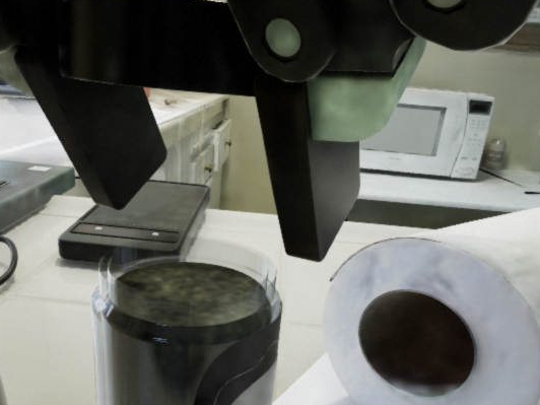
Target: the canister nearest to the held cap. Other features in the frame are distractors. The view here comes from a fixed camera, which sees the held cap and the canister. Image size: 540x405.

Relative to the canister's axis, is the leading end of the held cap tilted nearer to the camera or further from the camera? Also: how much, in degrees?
Nearer, 0.7°
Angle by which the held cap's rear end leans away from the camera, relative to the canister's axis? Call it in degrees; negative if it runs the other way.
0.7
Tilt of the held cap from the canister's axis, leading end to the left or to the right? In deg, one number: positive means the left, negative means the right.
0.7
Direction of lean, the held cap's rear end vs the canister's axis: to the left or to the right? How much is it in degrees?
Right, 0.7°
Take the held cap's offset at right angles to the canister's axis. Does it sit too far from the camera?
No.
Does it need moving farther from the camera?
Yes.
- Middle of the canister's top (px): [188, 285]
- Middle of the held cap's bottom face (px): [192, 86]
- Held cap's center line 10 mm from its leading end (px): [194, 24]
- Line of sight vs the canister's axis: 66.1°
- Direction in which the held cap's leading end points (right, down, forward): [-0.09, 0.92, 0.38]
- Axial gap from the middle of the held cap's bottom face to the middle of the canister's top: 43.1 mm
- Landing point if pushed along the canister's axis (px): [186, 301]
